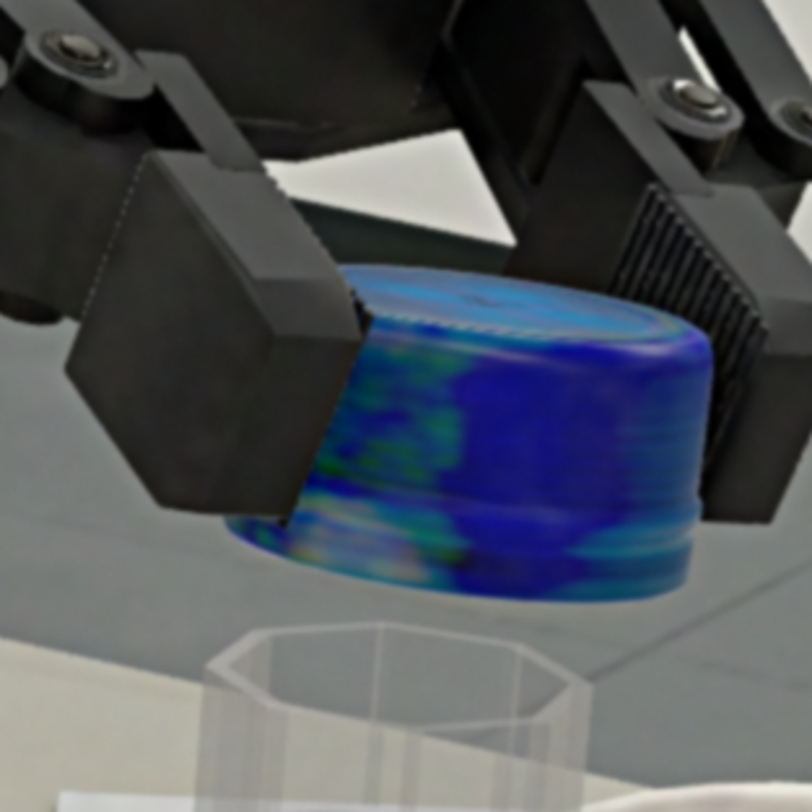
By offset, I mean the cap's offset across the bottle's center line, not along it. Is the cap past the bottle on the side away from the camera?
No

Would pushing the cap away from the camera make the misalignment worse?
No

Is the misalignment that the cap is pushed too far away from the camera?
No

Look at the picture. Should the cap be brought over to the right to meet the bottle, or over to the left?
left

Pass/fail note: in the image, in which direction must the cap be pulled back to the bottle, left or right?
Left

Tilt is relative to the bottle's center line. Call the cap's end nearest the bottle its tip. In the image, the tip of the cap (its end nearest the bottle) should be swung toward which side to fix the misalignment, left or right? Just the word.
right

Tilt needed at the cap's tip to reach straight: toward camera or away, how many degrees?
Away, 4.9°
